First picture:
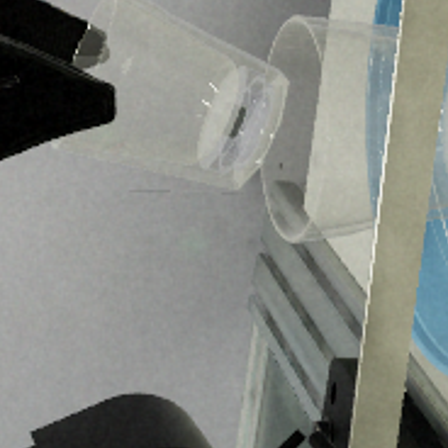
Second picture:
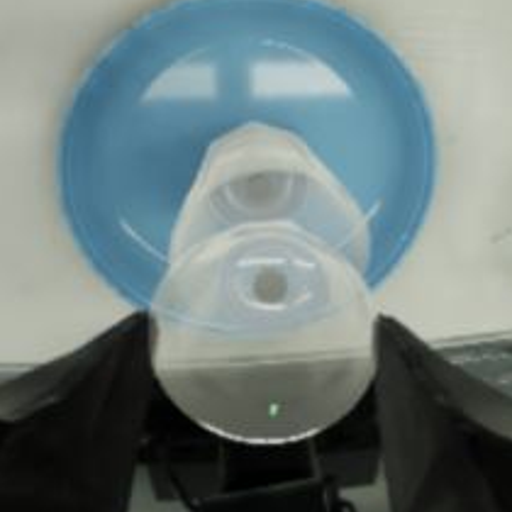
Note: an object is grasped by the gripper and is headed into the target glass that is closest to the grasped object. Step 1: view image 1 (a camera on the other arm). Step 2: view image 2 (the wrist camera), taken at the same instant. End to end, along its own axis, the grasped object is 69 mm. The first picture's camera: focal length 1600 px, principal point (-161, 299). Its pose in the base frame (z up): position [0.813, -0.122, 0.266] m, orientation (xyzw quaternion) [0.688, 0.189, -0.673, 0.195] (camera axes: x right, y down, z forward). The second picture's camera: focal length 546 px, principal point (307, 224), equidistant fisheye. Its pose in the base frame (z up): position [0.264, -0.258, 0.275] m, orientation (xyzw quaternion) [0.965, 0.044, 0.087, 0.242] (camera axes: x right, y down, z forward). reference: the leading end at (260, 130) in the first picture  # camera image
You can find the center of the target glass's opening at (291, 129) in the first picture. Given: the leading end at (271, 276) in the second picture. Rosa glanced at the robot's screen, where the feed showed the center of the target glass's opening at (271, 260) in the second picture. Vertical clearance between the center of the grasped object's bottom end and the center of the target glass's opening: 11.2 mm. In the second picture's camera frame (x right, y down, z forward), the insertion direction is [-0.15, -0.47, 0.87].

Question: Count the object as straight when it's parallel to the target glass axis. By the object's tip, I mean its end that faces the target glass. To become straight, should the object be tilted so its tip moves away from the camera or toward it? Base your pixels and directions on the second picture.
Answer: It should be tilted so its tip moves toward the camera.
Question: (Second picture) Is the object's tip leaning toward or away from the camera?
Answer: It's leaning away from the camera.
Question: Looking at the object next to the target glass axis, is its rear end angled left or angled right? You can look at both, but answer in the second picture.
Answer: left
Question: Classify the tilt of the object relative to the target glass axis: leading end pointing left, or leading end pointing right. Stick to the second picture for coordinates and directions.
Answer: right
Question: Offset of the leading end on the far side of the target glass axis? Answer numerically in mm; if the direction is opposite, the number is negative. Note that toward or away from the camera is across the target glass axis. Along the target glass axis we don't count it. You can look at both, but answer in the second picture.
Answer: 0
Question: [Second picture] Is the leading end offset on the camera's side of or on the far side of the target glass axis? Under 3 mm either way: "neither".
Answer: neither
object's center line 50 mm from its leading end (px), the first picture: (131, 84)
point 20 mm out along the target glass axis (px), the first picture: (236, 130)
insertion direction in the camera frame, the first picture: [1.00, -0.01, 0.02]
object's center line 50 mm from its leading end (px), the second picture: (265, 320)
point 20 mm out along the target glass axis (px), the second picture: (276, 288)
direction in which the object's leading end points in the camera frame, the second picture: [-0.03, -0.17, 0.99]
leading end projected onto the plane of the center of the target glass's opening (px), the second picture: (269, 261)
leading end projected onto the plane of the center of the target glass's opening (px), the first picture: (290, 130)
